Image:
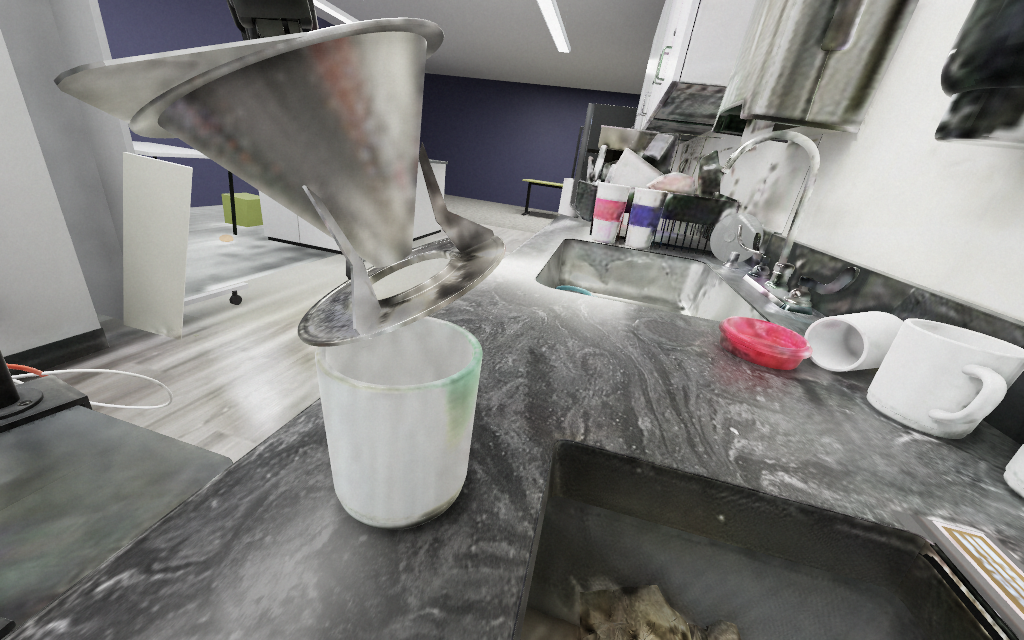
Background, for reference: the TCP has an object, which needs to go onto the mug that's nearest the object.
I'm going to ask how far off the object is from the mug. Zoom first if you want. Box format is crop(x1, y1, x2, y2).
crop(130, 0, 660, 530)
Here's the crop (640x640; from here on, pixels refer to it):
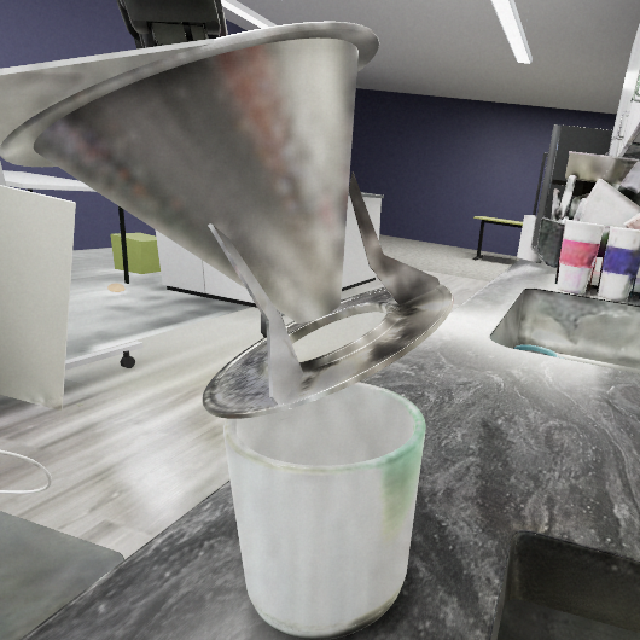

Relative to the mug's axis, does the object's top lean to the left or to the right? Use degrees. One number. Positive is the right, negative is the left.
-26

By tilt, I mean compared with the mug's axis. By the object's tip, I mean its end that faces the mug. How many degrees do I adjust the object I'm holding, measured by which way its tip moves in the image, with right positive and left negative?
-26°
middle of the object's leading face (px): (332, 339)
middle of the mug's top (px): (331, 416)
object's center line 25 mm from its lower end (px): (301, 279)
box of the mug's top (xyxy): [225, 378, 426, 470]
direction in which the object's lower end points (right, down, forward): [0.31, 0.83, 0.47]
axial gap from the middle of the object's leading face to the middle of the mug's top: 34 mm
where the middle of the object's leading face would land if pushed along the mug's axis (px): (331, 417)
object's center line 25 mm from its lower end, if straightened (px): (333, 275)
